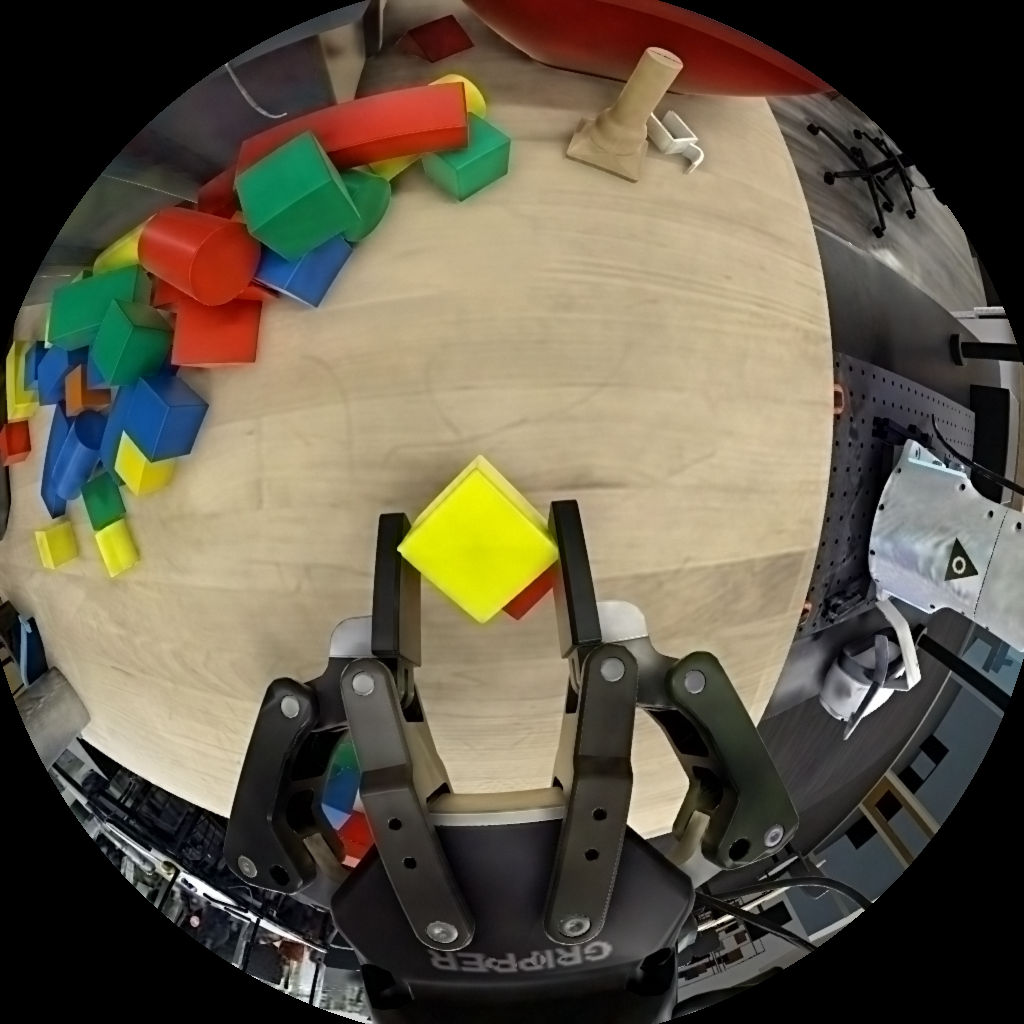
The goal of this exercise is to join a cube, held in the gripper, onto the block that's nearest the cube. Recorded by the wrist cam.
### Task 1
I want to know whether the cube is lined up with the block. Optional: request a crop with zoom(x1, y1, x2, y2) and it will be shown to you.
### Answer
zoom(300, 300, 730, 730)
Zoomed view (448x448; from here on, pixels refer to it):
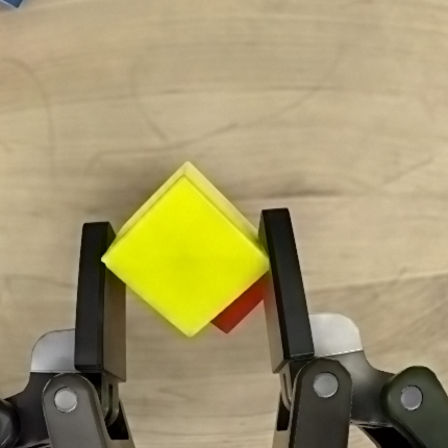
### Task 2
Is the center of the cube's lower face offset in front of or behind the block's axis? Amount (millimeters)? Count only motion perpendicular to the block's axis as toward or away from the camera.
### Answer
In front, 21.4 mm
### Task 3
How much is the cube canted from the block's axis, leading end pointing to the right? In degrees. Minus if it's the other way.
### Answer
+1
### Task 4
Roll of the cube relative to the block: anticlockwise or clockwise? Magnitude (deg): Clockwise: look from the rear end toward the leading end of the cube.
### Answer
Clockwise, 4°
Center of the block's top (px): [223, 282]
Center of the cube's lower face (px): [189, 228]
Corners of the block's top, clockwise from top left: [219, 222], [285, 278], [227, 335], [160, 286]
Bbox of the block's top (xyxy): [160, 222, 285, 335]
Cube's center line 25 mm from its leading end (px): [187, 257]
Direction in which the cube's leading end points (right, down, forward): [-0.05, -0.26, 0.96]
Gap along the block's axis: 5.2 mm
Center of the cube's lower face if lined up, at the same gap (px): [224, 289]
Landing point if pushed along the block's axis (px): [189, 223]
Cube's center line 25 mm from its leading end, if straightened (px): [188, 257]
